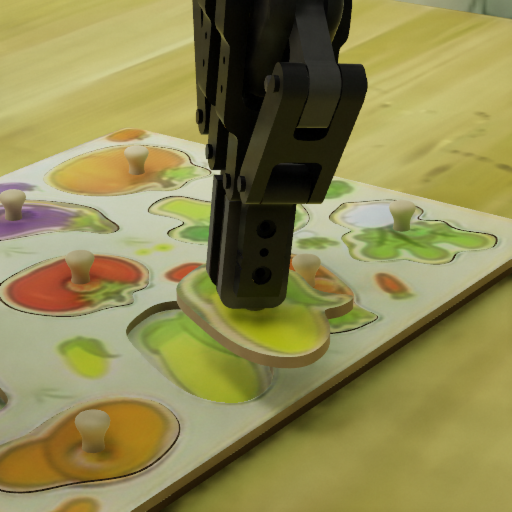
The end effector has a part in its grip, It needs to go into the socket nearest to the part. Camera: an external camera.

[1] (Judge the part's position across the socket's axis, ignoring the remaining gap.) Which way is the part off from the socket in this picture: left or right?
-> right
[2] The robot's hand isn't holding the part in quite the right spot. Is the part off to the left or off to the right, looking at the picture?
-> It's off to the right.
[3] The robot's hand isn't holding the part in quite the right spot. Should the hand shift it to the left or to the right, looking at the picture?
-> It should shift it to the left.
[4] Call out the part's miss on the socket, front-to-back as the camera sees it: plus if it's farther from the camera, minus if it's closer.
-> -16 mm
